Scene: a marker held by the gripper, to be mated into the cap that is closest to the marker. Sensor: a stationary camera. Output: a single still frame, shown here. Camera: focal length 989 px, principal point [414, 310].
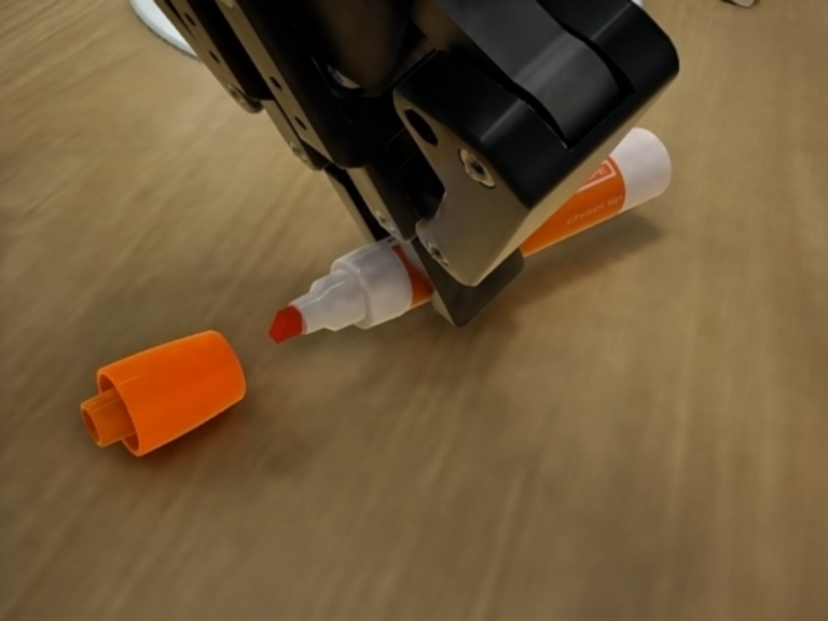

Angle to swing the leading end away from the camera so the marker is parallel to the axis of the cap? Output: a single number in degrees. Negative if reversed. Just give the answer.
-0.7
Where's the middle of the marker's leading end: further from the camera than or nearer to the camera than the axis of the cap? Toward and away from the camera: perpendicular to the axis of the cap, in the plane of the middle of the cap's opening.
nearer
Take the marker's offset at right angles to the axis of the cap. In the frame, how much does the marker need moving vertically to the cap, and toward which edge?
1.9 mm, toward the bottom edge
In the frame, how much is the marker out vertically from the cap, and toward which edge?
1.9 mm, toward the top edge
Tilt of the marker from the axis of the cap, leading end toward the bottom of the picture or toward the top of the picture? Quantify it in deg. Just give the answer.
down, 0.4°
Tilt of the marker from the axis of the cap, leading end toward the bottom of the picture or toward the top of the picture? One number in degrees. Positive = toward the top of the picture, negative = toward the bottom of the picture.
-0.4
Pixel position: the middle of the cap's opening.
[226, 364]
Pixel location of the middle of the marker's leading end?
[272, 333]
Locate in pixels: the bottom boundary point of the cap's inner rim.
[239, 393]
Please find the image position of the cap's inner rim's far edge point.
[217, 368]
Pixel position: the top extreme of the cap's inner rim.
[213, 334]
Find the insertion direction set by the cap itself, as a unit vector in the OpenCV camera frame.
[-0.79, 0.37, -0.49]
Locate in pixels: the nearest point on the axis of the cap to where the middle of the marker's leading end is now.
[272, 343]
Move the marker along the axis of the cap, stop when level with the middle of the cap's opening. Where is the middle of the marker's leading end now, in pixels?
[226, 354]
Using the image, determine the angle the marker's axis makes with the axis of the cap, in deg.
0.8°
